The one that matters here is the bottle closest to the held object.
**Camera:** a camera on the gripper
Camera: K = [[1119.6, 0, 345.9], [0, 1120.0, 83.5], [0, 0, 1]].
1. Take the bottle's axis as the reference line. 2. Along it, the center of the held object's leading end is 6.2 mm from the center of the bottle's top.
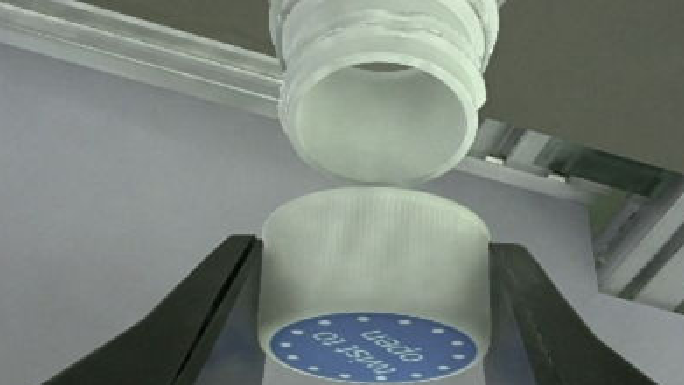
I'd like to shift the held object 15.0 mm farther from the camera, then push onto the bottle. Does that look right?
Not yet. That move goes the wrong way. Tilt the held object's tail end 14° closer to the camera, pivoting on its leading end. Move the held object 15.0 mm closer to the camera. Then slide it straight on.
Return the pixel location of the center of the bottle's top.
(380, 126)
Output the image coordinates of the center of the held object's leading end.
(375, 238)
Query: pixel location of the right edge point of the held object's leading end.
(489, 241)
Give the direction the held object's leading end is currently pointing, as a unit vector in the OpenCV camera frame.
[0.04, -0.84, 0.54]
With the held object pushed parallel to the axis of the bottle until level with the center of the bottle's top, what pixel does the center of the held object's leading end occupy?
(376, 202)
